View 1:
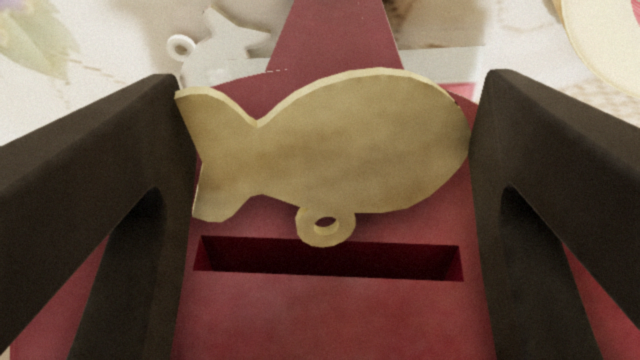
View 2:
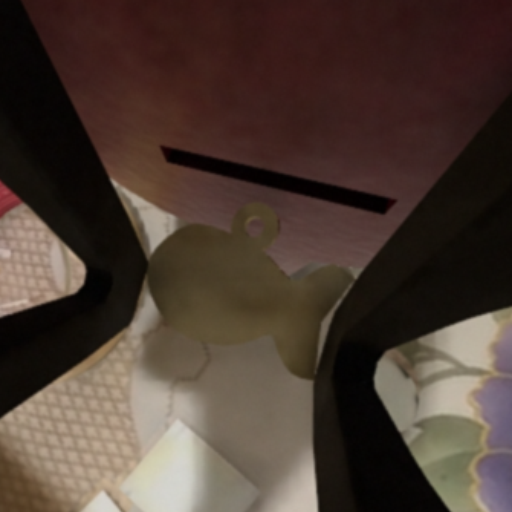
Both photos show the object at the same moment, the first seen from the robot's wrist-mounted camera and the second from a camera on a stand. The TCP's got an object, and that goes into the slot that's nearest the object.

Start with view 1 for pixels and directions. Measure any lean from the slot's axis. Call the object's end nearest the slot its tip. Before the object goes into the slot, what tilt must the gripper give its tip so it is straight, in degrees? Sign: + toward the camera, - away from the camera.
-14°
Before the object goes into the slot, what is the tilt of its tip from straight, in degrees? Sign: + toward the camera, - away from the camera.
+14°
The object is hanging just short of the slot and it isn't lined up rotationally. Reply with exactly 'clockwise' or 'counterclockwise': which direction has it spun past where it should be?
counterclockwise
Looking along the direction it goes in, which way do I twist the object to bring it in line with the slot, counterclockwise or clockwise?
Twist it 11° clockwise.
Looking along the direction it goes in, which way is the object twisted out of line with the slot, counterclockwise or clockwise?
It's twisted 11° counterclockwise out of line.
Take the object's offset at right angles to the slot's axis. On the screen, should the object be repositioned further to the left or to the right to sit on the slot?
It should be repositioned further to the right.
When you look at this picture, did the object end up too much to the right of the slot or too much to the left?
left
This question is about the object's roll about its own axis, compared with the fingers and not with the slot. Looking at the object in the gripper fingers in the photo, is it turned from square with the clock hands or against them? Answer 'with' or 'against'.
against
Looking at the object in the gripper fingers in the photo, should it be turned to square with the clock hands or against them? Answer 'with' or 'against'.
with
